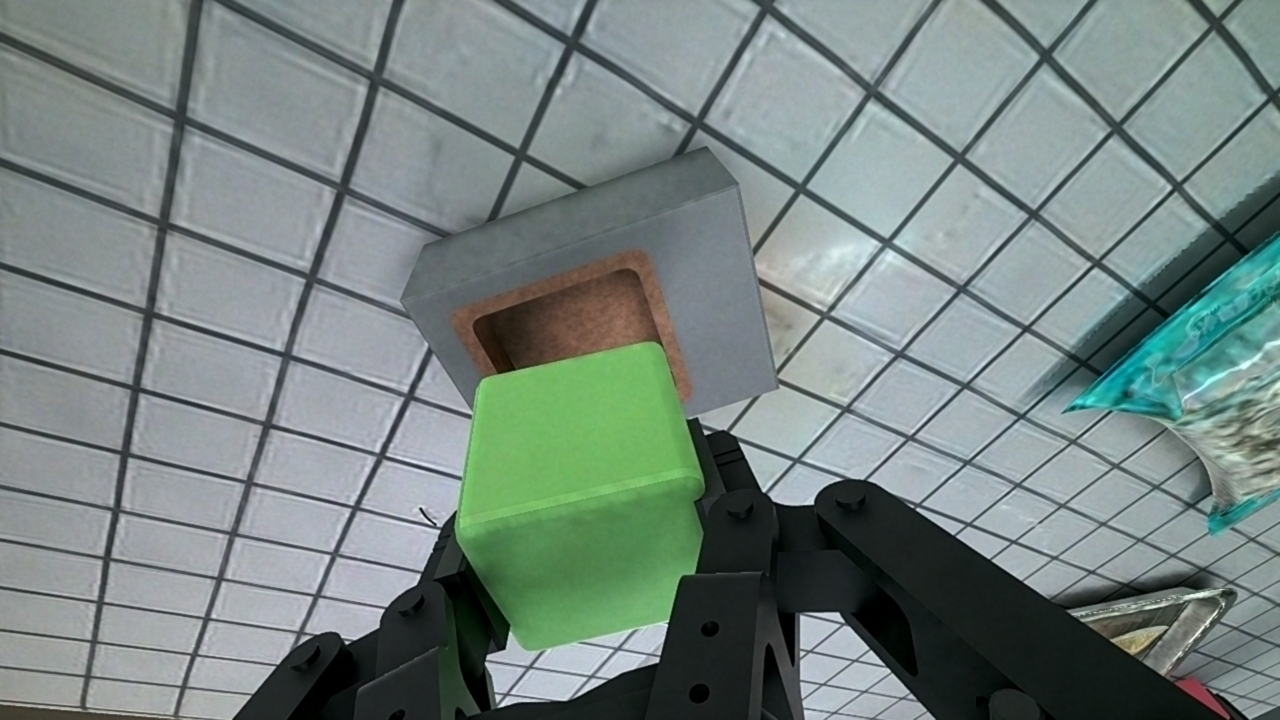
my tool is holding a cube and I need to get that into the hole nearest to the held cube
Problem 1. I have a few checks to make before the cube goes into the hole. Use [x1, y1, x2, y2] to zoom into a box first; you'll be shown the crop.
[330, 110, 880, 660]
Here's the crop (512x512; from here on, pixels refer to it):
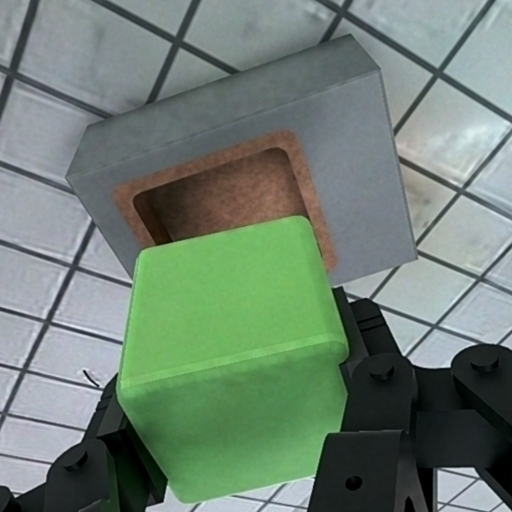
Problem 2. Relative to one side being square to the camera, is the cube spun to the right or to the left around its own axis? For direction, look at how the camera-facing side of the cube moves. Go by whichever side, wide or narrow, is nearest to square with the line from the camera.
left
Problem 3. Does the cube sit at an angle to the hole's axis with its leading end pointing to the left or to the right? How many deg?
0°
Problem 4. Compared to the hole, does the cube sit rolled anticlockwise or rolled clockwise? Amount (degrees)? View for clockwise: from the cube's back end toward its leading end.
clockwise, 7°
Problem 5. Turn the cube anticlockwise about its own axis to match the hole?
yes
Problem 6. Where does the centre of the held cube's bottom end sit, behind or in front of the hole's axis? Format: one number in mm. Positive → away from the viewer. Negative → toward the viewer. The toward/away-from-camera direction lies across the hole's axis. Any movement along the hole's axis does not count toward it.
-2.5
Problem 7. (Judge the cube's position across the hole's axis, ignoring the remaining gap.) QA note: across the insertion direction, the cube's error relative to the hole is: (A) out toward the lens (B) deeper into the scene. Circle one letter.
A
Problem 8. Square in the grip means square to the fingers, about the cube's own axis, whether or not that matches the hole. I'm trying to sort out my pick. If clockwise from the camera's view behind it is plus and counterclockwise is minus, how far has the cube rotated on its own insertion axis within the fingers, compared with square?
6°
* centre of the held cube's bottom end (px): x=240, y=290
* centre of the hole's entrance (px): x=233, y=232
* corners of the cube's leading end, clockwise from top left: x=137, y=247, x=305, y=210, x=326, y=326, x=185, y=357
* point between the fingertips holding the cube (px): x=248, y=353
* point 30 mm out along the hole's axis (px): x=238, y=286
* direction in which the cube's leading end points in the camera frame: [-0.14, -0.57, 0.81]
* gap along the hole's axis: 34.8 mm
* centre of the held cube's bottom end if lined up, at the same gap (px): x=238, y=296
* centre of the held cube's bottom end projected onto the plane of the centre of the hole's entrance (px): x=234, y=226
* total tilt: 0°
